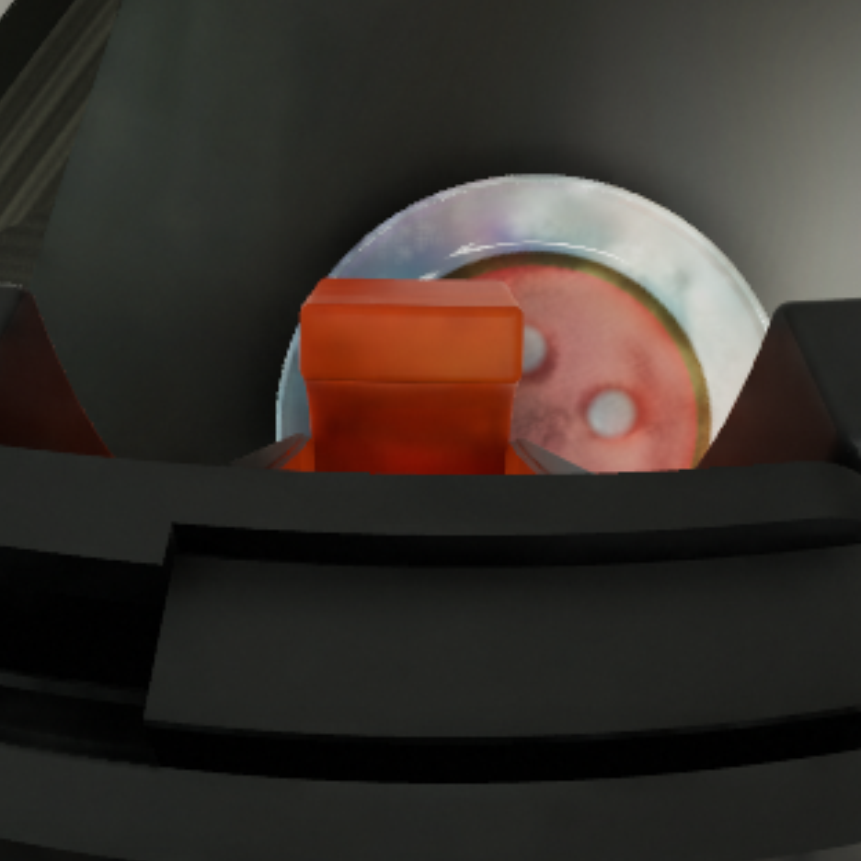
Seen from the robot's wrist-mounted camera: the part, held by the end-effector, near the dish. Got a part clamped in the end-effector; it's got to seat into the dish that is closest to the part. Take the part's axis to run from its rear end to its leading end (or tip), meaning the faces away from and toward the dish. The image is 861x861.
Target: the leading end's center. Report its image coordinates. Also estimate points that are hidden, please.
(410, 461)
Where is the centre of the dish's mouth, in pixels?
(532, 432)
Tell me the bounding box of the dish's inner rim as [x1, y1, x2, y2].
[287, 187, 779, 665]
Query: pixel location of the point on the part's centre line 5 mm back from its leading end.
(409, 470)
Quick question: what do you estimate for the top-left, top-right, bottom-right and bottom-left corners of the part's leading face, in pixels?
(319, 276), (506, 279), (496, 627), (318, 624)
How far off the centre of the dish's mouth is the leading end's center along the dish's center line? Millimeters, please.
Unclear from nearly end-on: about 0 to 11 mm. A look from the side would settle it.
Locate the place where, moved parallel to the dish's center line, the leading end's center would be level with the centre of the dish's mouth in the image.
(415, 455)
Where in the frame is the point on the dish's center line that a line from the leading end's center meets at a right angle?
(531, 438)
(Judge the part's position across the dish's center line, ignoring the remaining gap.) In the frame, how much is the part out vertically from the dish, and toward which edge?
3.9 mm, toward the bottom edge
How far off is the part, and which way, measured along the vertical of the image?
3.9 mm toward the bottom
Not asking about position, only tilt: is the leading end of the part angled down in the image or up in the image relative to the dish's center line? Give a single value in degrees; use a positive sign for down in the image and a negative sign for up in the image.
-9
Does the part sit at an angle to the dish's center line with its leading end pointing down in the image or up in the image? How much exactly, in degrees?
up, 9 deg
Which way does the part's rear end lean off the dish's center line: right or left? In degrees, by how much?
right, 7 deg
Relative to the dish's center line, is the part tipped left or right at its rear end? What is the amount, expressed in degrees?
right, 7 deg
